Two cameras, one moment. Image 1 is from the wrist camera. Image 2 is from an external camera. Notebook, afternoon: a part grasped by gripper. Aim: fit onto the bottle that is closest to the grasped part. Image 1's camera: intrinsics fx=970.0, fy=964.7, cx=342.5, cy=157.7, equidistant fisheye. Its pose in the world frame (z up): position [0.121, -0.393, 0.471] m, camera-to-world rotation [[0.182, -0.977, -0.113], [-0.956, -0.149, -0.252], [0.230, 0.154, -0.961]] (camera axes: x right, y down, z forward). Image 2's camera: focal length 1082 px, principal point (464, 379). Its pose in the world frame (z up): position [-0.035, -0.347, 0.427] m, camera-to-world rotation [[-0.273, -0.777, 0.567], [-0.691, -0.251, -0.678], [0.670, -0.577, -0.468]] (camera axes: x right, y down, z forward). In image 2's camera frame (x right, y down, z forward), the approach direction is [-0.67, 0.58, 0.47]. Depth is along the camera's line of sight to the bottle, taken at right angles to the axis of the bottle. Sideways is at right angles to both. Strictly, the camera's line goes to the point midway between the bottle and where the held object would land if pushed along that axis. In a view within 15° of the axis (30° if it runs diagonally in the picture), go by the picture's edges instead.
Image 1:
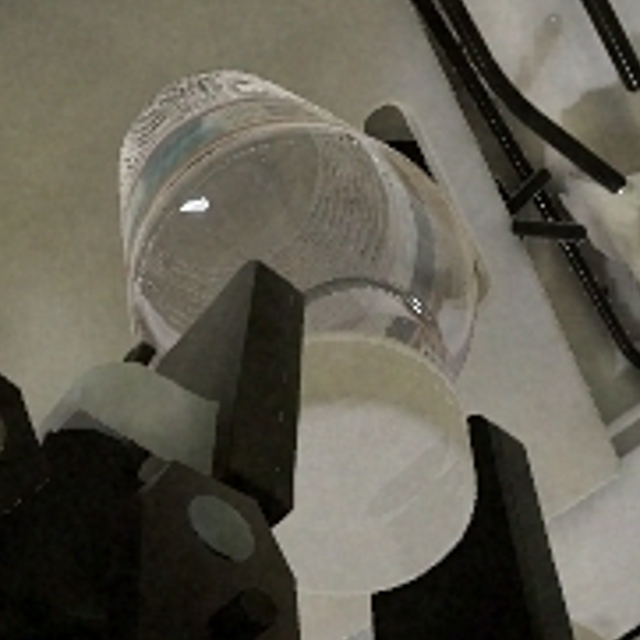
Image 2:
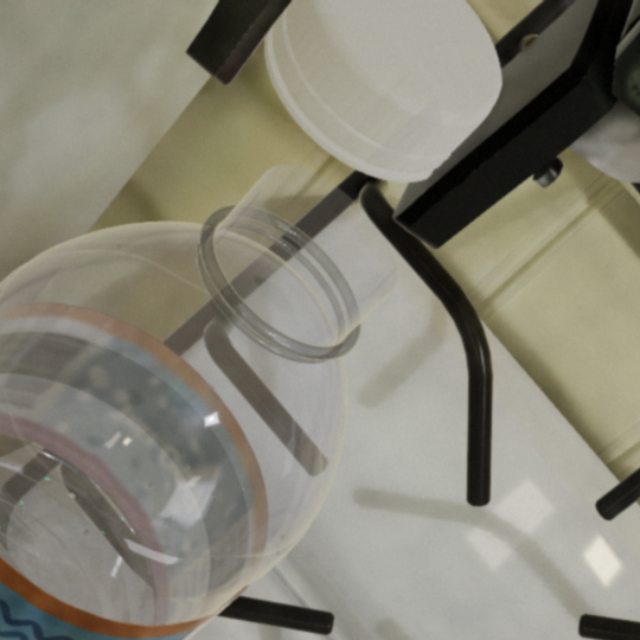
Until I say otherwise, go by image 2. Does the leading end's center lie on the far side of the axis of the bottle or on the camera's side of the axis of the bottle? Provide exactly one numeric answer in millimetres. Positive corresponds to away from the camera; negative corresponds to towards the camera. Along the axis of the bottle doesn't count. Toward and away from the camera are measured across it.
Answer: -3
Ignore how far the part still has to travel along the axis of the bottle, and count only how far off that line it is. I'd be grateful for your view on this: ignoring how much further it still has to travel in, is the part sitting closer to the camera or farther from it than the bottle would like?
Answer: closer
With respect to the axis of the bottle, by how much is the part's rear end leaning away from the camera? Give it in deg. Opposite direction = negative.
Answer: -15.5
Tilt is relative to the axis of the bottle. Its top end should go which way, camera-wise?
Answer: Away from the camera.
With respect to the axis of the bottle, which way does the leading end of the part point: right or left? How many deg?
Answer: Right, 1.4°
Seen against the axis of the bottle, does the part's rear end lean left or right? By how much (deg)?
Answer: Left, 1.4°
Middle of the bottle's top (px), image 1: (352, 372)
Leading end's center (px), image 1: (340, 438)
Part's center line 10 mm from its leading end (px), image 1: (341, 493)
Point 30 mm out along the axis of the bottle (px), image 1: (413, 463)
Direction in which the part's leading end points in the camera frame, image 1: [-0.01, -0.32, 0.95]
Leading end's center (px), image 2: (364, 90)
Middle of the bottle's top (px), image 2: (287, 277)
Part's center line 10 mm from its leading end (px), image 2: (405, 39)
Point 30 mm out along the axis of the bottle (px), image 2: (418, 139)
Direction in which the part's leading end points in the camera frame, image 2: [-0.58, 0.45, 0.68]
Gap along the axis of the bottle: 31 mm
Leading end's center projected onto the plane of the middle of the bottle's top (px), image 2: (229, 241)
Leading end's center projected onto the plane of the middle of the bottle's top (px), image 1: (290, 347)
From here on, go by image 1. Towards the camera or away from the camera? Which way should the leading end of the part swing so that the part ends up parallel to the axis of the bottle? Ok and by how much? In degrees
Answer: Away, 2.6°
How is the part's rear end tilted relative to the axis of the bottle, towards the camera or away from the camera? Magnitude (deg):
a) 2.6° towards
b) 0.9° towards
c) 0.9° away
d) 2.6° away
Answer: d
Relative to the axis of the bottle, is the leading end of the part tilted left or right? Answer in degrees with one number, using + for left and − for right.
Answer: -15.3
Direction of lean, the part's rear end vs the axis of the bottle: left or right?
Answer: Left
